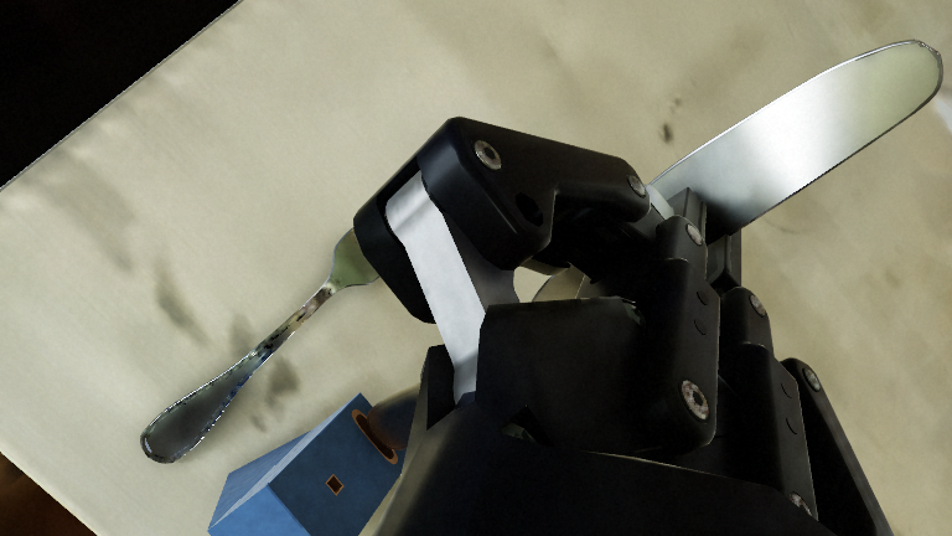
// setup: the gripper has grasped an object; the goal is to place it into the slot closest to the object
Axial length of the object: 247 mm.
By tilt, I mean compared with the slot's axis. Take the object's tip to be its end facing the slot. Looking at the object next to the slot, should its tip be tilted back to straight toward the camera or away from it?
Its tip should be tilted back toward the camera.
